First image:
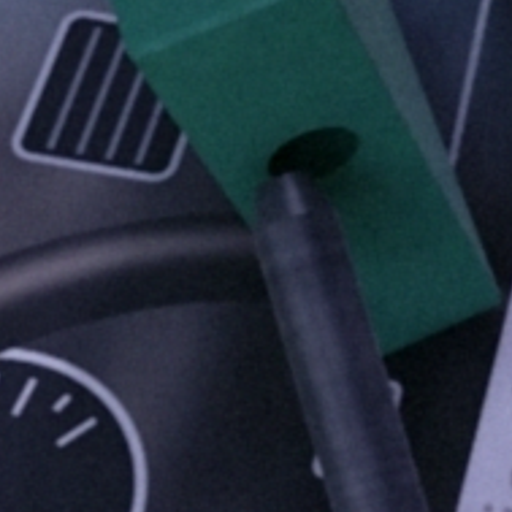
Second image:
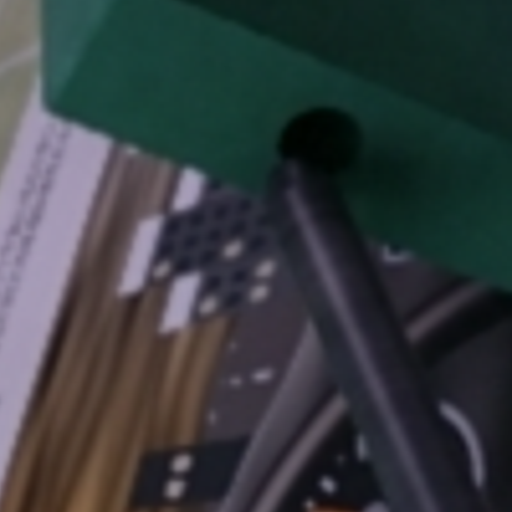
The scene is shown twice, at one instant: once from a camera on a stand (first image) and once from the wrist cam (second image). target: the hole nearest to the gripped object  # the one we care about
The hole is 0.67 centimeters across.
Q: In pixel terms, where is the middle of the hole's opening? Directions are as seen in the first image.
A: [313, 154]
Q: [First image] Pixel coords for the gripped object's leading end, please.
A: [282, 182]
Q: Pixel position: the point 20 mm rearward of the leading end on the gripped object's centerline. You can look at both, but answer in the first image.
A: [360, 444]
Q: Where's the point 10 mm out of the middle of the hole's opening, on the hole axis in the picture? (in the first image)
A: [352, 267]
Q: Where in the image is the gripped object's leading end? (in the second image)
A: [291, 175]
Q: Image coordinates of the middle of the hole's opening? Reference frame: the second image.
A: [320, 143]
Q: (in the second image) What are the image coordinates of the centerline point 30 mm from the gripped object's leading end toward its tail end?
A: [429, 485]
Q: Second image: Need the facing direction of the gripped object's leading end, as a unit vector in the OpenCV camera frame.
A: [-0.37, -0.67, 0.65]
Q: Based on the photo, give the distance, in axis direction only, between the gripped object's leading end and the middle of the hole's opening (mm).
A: 2.1 mm
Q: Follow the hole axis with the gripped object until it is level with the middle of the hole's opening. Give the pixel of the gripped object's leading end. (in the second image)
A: [287, 159]
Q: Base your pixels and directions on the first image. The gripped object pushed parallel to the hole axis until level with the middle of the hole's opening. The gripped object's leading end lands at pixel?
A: [275, 159]
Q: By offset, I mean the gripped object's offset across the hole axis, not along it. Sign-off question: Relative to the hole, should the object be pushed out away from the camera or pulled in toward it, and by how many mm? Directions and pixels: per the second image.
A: In toward the camera, 0.8 mm
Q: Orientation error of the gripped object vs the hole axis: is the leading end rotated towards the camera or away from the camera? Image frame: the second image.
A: towards
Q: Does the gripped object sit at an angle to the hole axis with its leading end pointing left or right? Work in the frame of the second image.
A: left
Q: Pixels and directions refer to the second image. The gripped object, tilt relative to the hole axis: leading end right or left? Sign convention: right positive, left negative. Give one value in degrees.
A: -8
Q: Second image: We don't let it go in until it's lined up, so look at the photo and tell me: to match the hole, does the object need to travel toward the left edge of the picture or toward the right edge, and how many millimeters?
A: Toward the right edge, 2.8 mm
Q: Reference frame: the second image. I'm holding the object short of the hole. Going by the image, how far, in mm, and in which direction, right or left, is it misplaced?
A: 2.8 mm, left
